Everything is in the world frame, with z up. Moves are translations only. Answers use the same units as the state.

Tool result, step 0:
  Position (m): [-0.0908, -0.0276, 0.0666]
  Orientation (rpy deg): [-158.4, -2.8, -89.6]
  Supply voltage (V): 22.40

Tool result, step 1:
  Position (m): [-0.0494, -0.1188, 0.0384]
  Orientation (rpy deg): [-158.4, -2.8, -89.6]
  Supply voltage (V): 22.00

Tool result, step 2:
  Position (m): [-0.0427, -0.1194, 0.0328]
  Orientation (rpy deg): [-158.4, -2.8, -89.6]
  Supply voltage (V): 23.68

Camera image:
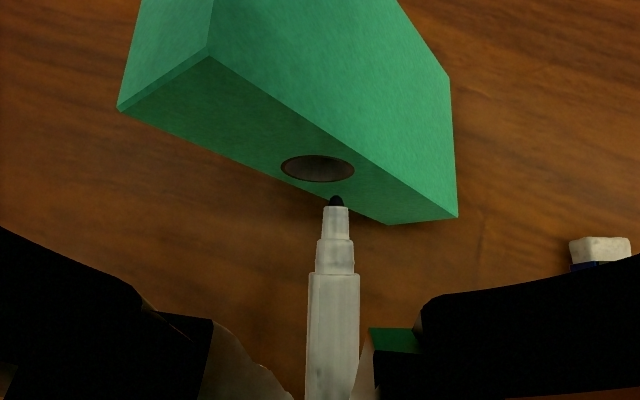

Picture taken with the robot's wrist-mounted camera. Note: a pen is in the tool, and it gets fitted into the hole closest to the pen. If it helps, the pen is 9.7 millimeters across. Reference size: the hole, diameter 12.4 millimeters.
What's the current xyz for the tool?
[-0.0427, -0.1194, 0.0328]

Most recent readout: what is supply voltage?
23.68 V
